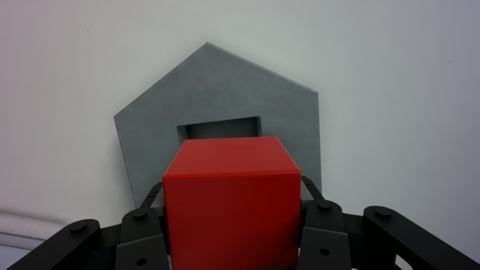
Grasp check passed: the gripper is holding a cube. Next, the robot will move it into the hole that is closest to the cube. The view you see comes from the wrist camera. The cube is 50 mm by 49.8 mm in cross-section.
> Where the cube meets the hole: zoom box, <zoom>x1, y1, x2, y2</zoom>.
<zoom>130, 50, 350, 270</zoom>
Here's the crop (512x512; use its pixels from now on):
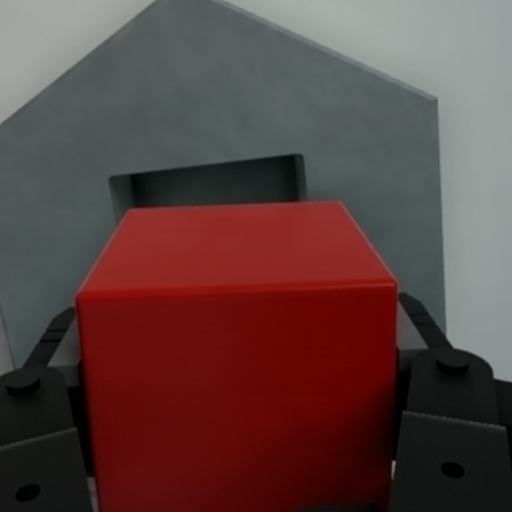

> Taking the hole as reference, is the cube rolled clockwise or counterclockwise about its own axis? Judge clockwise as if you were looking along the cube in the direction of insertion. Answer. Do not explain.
clockwise

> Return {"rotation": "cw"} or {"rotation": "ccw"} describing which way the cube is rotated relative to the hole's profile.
{"rotation": "cw"}

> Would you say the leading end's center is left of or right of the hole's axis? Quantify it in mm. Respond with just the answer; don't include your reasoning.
right, 5.6 mm

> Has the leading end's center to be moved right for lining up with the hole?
no

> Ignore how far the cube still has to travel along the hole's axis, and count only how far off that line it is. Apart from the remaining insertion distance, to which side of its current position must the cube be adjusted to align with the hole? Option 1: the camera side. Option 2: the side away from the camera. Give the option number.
1

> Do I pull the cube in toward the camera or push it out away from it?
Pull it in toward the camera, 3.0 mm.

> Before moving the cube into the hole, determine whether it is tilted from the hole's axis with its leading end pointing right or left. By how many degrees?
0°

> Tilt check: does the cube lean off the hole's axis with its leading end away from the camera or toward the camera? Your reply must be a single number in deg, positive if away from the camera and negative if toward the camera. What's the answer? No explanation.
0

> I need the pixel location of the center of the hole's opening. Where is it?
(218, 256)

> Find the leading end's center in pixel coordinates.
(238, 302)

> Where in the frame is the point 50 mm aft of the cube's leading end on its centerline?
(243, 431)

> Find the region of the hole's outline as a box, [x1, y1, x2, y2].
[107, 152, 320, 353]

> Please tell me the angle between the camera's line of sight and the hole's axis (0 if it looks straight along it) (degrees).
20°

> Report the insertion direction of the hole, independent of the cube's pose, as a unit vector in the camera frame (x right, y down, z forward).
[-0.04, -0.25, 0.97]

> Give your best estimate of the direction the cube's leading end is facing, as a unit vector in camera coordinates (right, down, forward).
[-0.04, -0.25, 0.97]

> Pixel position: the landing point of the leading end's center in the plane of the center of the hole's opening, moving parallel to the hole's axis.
(238, 267)

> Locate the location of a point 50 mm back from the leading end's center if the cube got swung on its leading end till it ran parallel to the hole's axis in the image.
(242, 431)
